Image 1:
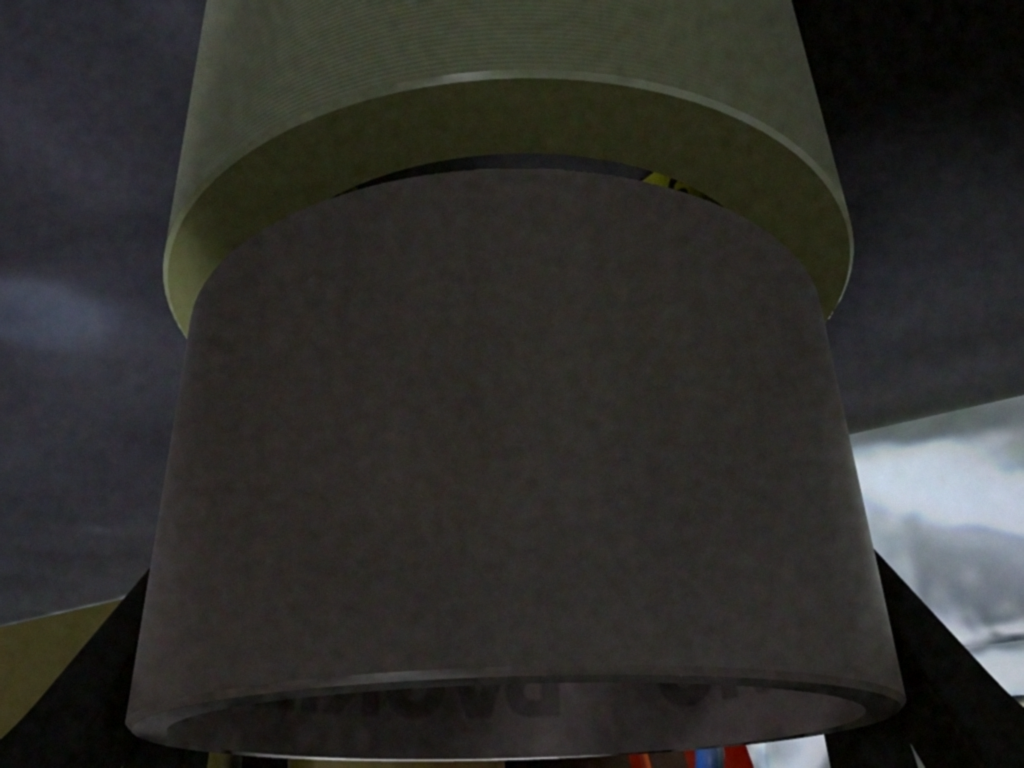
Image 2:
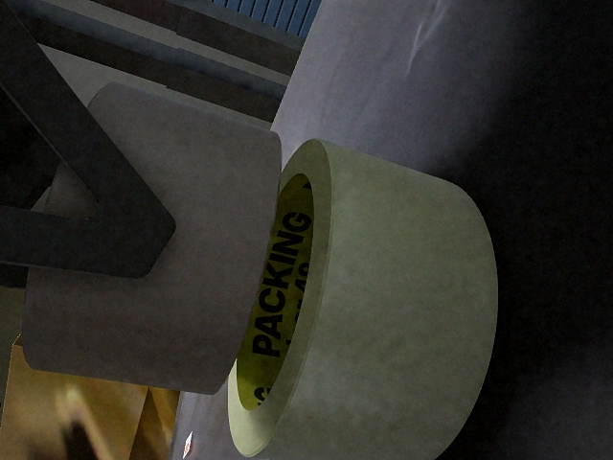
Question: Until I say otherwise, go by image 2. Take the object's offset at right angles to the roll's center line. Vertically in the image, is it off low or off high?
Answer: High
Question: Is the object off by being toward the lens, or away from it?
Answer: Away from the lens, 2.0 mm.
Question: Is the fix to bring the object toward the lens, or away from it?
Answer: Toward the lens, 2.0 mm.
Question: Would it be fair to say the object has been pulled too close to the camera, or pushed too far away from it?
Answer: pushed
